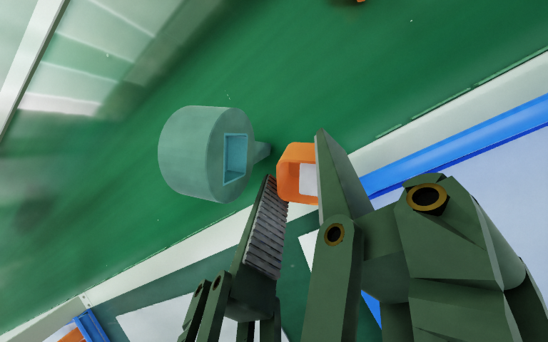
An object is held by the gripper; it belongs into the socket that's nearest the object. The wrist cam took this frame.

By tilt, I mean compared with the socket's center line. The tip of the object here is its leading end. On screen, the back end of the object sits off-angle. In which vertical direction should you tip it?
Down

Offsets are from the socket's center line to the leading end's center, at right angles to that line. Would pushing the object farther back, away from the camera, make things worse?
Yes

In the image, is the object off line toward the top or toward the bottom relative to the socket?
Toward the bottom
